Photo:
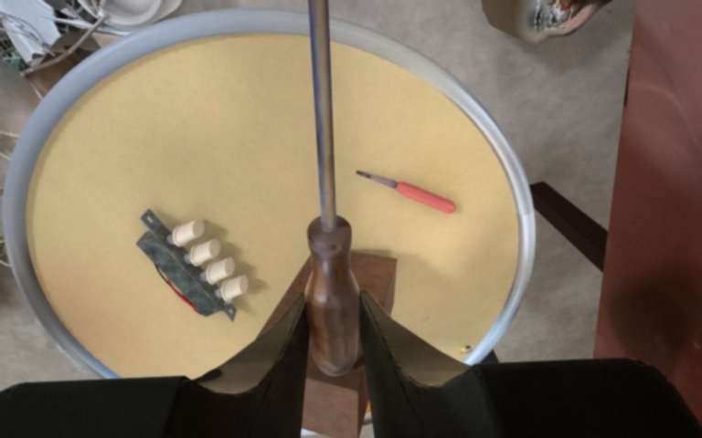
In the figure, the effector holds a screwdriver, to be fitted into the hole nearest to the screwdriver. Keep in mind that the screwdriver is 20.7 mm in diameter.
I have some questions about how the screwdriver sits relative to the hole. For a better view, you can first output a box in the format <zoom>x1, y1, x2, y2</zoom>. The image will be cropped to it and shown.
<zoom>150, 128, 460, 438</zoom>
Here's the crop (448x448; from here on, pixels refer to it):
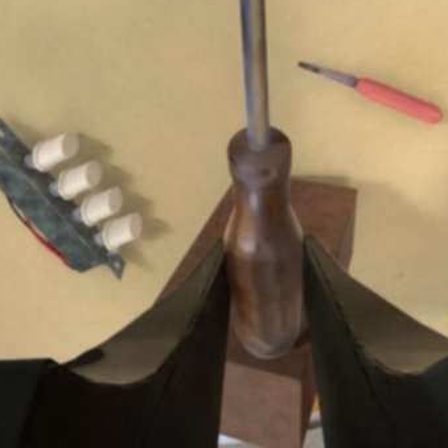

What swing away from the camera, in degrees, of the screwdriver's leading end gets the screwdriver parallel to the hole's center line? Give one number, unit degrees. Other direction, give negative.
-11.3

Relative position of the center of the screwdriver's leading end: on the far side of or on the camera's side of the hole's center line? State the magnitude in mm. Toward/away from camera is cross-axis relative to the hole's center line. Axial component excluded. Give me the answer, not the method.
Camera's side, 12.7 mm

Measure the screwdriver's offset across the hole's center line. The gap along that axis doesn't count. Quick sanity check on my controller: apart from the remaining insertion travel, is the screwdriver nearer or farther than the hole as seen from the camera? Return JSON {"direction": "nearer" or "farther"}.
{"direction": "nearer"}

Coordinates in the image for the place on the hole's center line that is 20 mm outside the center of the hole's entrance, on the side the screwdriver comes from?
(272,271)

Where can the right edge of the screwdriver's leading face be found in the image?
(296,332)

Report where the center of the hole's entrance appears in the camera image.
(273,312)

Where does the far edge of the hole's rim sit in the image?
(273,289)

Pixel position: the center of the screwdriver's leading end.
(268,333)

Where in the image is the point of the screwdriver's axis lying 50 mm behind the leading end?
(264,240)

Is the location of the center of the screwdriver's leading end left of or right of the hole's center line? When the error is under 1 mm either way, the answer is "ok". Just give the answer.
Left

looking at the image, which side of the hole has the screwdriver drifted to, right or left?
left

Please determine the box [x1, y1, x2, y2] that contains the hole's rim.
[243, 289, 304, 338]

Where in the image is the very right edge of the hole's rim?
(304,311)

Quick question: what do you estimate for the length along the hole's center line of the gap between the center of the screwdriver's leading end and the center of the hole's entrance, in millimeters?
4.9 mm

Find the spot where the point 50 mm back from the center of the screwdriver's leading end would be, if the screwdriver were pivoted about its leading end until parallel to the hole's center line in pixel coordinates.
(264,213)

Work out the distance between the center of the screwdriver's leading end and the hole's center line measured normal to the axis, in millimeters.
12.8 mm
